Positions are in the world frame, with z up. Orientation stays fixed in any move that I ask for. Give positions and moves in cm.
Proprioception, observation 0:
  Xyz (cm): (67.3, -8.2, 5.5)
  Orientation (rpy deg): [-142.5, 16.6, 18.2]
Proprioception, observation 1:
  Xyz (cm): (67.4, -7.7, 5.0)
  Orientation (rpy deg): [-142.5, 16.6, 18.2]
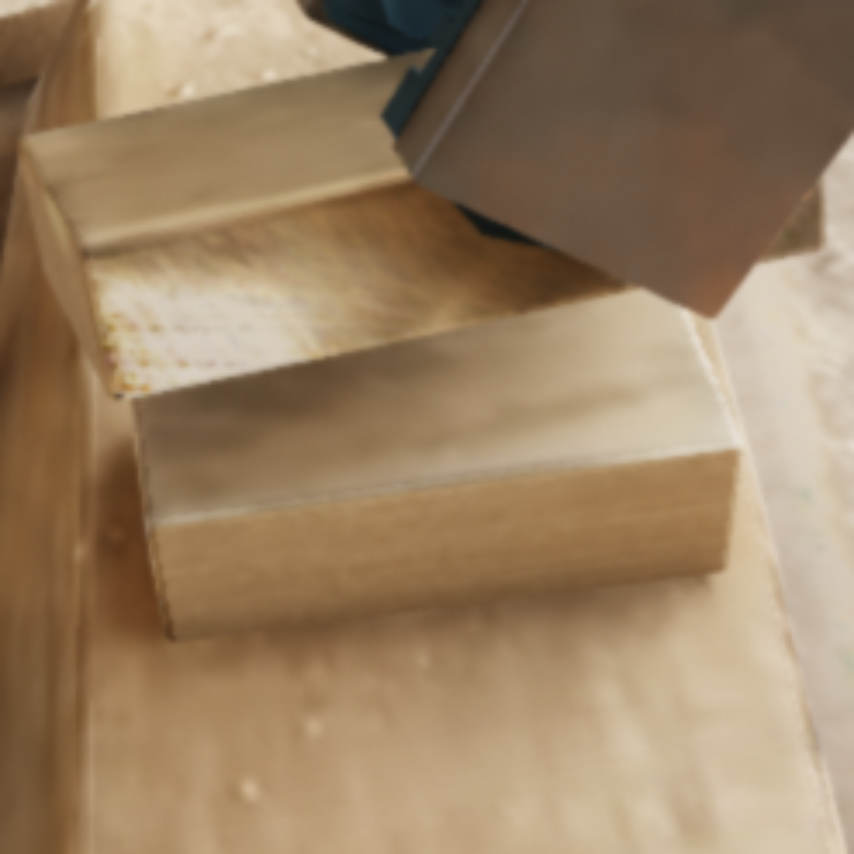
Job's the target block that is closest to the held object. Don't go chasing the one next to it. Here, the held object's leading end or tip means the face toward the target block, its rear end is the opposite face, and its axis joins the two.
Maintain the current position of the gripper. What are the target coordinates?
(67.4, -7.7, 5.0)

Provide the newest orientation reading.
[-142.5, 16.6, 18.2]

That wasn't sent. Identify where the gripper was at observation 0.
(67.3, -8.2, 5.5)

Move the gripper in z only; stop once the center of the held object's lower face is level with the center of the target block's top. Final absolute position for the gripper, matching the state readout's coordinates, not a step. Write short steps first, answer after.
Now at (67.4, -7.7, 5.0)
Move by (0.0, 0.0, -1.1)
x: 67.4 + 0.0 = 67.4
y: -7.7 + 0.0 = -7.7
z: 5.0 - 1.1 = 3.9
Answer: (67.4, -7.7, 3.9)
